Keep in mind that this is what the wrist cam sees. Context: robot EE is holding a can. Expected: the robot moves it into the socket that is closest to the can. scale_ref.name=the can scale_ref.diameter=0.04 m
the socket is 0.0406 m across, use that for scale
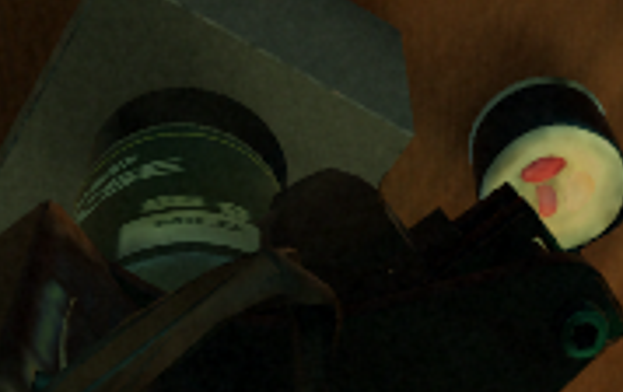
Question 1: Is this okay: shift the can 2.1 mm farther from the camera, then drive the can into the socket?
No. Swing the can's back end 4.0° left and 14.5° farther from the camera, pivoting on its leading end. Then make that move, and guide it straight in.
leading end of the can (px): (180,227)
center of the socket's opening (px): (187,179)
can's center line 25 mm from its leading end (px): (183,271)
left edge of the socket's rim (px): (87,160)
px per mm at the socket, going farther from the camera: 4.3
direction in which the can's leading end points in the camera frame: [-0.12, -0.31, 0.94]
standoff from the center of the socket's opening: 22.6 mm
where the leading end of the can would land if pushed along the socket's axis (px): (191,170)
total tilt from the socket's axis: 15.0°
